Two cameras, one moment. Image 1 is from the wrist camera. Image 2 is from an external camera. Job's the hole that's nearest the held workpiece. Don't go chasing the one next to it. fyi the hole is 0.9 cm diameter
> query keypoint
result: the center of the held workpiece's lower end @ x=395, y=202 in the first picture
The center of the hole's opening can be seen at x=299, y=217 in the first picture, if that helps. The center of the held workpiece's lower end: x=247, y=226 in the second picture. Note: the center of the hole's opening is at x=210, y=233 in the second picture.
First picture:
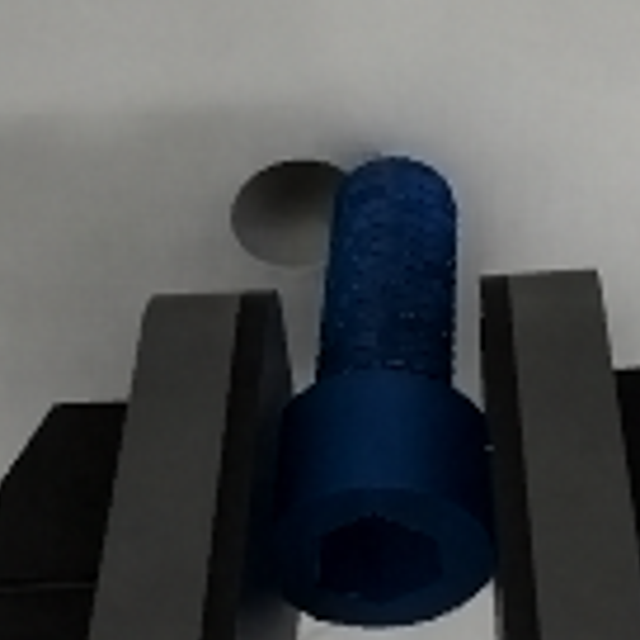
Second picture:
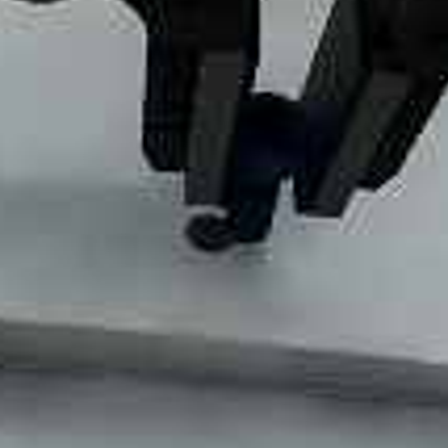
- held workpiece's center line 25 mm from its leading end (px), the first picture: x=381, y=518
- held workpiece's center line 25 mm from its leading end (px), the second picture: x=267, y=136
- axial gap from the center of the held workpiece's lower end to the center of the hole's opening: 0.1 cm
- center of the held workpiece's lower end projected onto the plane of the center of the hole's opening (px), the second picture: x=245, y=231
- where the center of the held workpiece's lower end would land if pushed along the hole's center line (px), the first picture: x=394, y=190
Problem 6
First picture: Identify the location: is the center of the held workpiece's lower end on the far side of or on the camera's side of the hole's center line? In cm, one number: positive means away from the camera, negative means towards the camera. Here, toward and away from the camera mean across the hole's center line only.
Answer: -0.1
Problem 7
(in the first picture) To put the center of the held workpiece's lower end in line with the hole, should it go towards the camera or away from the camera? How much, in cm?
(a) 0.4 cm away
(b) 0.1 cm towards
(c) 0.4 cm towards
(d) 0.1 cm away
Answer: d
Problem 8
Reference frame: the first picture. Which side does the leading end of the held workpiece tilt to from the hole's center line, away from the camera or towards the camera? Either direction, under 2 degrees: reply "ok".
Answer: towards
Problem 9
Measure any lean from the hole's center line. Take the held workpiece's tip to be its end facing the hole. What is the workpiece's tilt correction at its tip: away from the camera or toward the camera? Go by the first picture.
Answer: The tip needs 7.1° away from the camera.
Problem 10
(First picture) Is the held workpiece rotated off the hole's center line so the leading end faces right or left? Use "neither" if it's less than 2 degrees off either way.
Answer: right
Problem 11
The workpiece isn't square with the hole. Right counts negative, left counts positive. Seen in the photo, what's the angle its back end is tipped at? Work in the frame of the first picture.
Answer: 6.8°
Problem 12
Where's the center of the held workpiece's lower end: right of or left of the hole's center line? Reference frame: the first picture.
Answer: right
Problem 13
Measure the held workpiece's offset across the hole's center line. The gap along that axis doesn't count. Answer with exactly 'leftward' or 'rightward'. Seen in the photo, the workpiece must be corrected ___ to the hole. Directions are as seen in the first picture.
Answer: leftward
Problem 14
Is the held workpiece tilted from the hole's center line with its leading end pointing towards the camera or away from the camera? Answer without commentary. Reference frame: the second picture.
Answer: away
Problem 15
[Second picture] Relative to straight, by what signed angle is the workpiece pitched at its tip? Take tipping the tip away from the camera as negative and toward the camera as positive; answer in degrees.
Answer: -8.6°
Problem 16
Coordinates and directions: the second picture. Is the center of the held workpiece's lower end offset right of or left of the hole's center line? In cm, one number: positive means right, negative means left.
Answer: 0.6
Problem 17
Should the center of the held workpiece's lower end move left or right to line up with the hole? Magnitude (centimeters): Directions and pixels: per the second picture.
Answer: left, 0.6 cm
